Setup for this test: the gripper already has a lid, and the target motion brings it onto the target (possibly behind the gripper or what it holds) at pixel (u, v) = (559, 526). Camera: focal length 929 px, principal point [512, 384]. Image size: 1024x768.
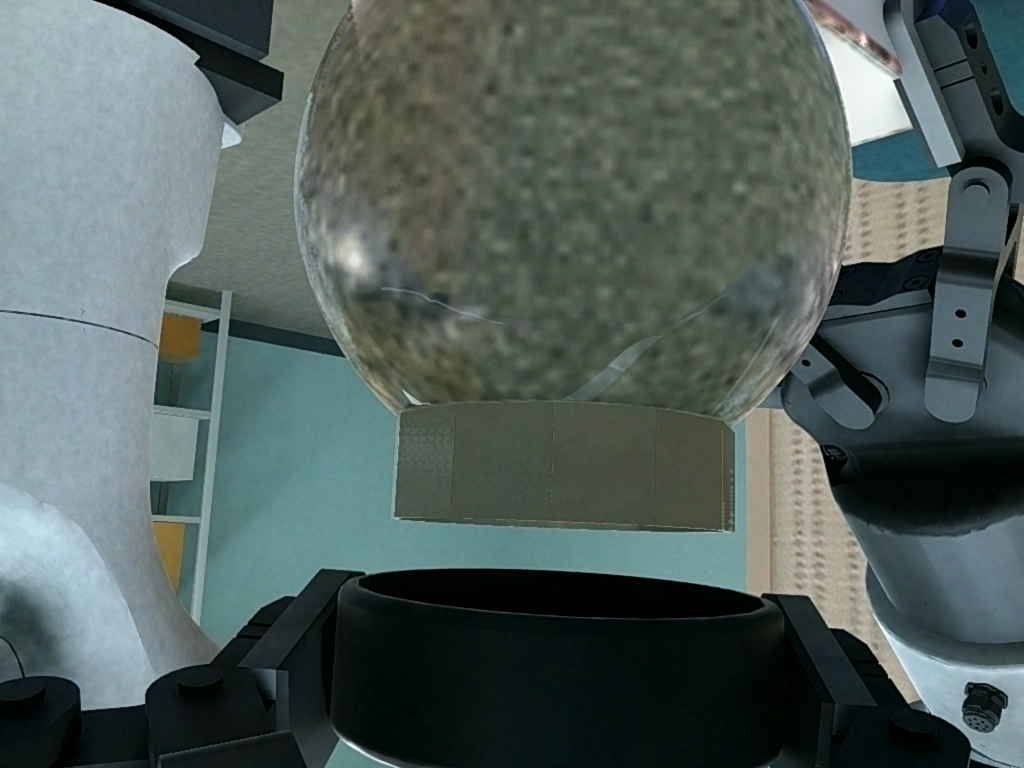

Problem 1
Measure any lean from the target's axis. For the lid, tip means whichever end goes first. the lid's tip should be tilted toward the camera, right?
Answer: no
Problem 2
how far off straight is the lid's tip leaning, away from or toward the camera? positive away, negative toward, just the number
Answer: -4°
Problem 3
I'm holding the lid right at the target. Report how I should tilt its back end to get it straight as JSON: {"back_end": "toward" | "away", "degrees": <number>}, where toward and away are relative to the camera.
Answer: {"back_end": "toward", "degrees": 4}
